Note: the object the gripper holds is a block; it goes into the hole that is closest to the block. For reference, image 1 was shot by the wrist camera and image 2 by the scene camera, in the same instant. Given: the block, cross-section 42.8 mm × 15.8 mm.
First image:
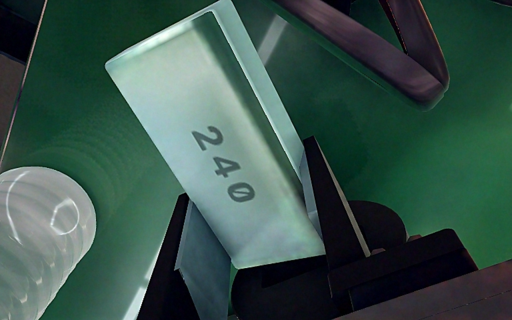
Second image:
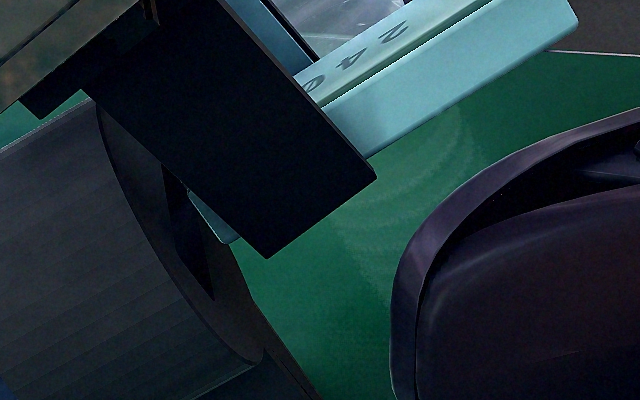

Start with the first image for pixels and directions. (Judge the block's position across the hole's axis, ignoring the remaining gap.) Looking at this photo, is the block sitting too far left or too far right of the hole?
It's sitting too far left.
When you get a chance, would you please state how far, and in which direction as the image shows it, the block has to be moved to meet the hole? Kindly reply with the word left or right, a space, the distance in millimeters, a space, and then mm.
right 6.4 mm
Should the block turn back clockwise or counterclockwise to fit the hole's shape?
counterclockwise
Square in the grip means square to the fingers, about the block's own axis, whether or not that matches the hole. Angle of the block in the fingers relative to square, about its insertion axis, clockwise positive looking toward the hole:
+15°
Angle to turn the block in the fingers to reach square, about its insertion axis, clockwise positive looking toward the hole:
-15°
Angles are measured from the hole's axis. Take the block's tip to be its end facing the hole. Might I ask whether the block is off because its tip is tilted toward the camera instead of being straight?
No
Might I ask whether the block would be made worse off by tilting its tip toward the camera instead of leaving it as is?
No
